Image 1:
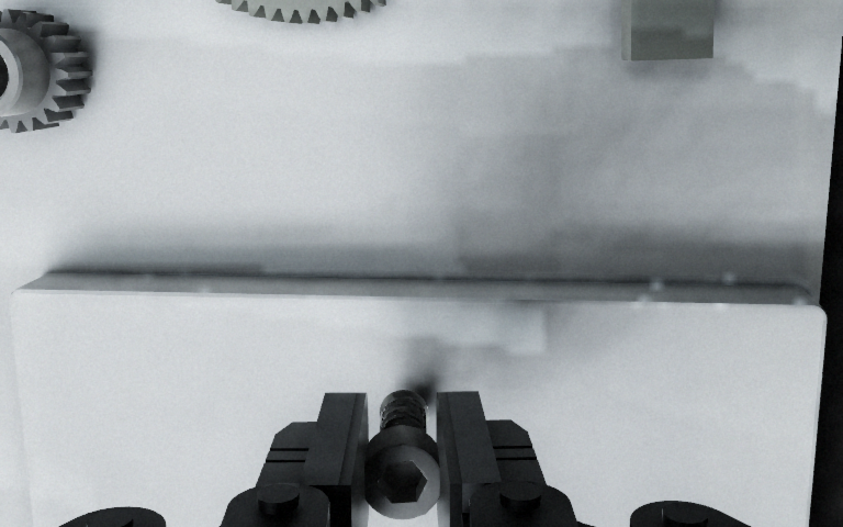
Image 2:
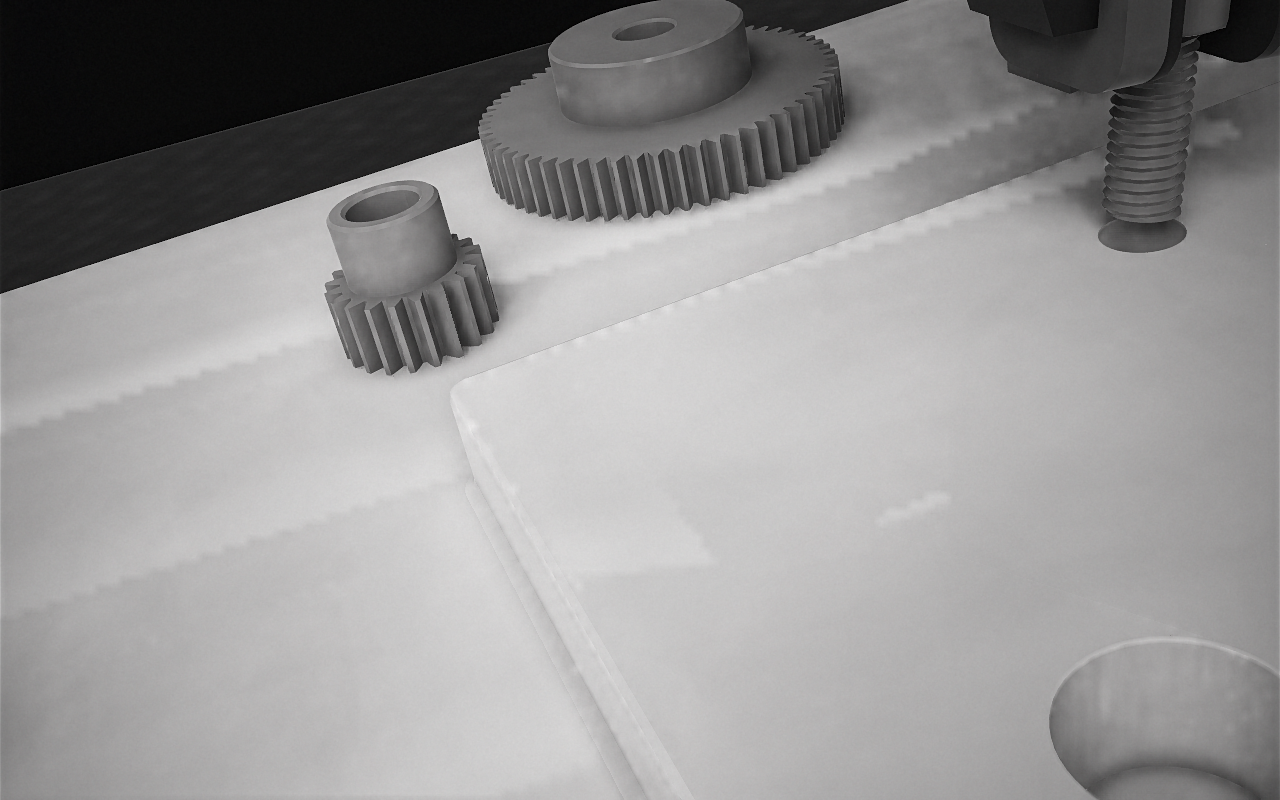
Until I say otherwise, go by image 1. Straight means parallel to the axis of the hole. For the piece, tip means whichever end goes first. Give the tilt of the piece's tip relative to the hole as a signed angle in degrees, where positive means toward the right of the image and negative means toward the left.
-6°
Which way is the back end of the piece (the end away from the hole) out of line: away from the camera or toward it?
Toward it
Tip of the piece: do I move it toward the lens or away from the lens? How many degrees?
Toward the lens, 3°
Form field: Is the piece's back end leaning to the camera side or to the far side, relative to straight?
The back end leans 3° to the camera side.
